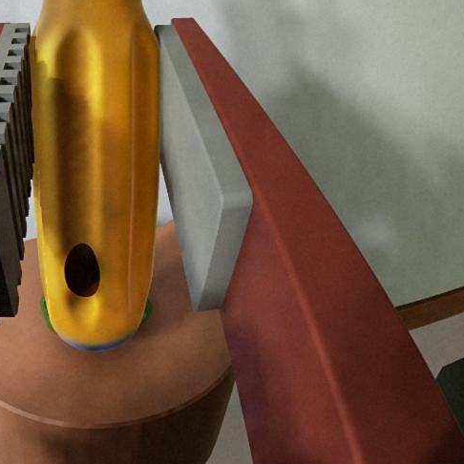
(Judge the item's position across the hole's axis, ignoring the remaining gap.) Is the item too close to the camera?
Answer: Yes.

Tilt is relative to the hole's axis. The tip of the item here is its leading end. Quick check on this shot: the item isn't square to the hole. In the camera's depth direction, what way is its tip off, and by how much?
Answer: Toward the camera, 7°
